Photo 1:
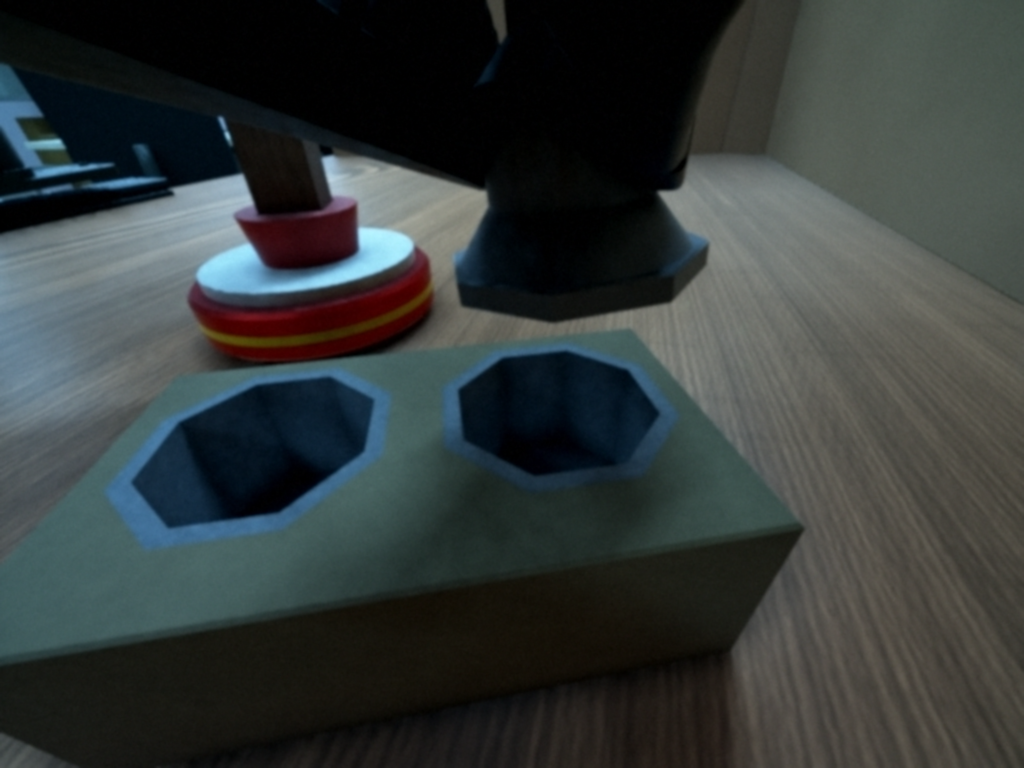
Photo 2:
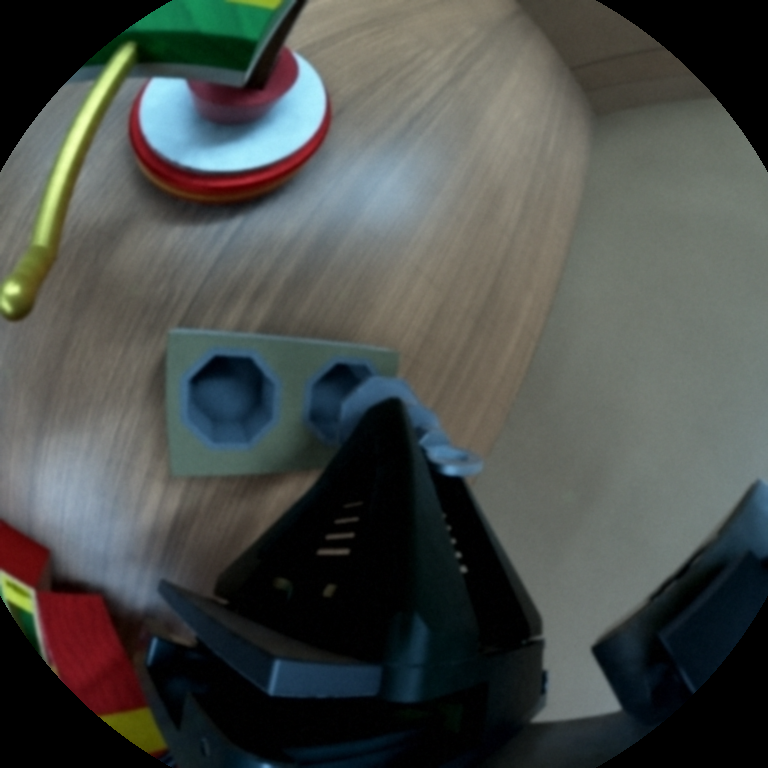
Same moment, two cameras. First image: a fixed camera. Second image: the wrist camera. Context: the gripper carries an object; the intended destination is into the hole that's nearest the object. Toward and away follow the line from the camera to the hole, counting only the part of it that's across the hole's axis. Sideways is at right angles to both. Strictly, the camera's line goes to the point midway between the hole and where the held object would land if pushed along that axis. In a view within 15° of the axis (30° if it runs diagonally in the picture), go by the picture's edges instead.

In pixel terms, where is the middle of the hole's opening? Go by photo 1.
(553,400)

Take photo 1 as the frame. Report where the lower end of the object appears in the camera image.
(571,272)

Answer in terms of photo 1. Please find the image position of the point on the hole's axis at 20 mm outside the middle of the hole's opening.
(556,309)

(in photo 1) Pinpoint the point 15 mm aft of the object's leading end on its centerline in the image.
(567,168)

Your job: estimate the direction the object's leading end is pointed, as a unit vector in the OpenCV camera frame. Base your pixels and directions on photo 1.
[0.12, 0.84, 0.53]

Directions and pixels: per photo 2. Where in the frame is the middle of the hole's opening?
(346,402)

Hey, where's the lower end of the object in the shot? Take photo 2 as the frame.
(378,421)

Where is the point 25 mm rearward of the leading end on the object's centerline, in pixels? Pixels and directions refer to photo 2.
(412,439)

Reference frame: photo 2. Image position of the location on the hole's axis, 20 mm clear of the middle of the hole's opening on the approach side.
(367,414)

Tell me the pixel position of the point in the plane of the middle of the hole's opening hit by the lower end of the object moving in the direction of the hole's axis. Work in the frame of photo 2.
(350,404)

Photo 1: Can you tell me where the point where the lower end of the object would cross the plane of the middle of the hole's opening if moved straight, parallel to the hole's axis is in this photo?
(564,403)

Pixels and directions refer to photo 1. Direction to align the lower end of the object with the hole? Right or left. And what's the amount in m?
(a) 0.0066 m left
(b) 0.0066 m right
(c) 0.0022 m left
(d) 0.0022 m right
c

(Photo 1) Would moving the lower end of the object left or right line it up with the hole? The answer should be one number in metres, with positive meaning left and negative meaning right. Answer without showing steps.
0.0022

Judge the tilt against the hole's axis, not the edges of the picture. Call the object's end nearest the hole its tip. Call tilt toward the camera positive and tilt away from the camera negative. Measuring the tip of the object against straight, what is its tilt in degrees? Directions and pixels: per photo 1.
+2°

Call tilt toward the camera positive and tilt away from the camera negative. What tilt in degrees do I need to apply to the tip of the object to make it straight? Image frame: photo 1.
-2°

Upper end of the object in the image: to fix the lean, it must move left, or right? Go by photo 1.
right

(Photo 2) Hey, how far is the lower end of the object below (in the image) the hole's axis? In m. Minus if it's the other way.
0.0001

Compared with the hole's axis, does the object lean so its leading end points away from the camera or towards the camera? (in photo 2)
away

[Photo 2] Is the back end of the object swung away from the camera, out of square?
No
